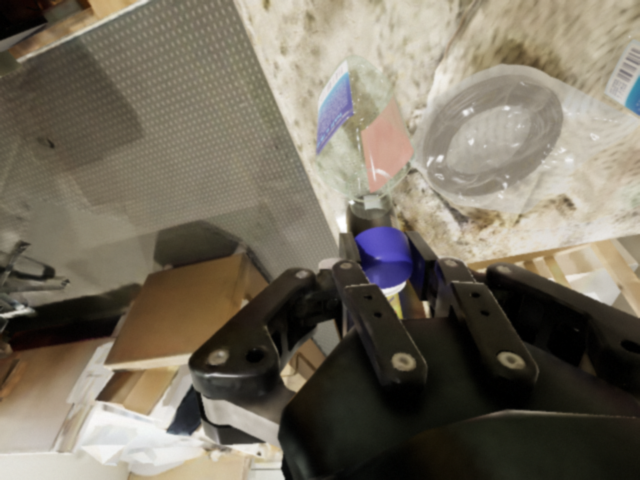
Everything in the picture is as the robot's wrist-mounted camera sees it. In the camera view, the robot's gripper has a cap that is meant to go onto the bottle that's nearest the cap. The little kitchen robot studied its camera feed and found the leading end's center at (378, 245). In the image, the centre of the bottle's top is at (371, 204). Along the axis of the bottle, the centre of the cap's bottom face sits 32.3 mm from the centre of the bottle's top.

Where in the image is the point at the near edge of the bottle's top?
(368, 187)

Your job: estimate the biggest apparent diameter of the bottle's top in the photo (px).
43

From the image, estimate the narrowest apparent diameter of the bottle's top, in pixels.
32

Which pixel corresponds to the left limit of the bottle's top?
(350, 207)

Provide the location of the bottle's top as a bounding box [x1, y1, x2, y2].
[350, 187, 392, 219]

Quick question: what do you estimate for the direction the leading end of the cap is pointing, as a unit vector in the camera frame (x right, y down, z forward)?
[-0.02, -0.76, 0.64]

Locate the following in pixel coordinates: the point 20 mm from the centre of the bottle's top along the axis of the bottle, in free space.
(374, 227)

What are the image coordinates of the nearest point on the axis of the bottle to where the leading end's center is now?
(377, 243)

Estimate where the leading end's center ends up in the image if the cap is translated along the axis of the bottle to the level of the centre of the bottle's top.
(372, 206)

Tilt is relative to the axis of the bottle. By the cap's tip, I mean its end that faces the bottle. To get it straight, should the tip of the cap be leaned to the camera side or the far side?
Lean it 3° to the far side.

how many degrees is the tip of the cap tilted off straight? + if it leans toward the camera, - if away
+3°

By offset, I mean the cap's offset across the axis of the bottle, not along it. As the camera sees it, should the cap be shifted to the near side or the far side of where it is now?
the near side

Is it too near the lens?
No

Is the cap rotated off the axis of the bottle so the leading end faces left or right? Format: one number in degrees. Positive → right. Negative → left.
-1
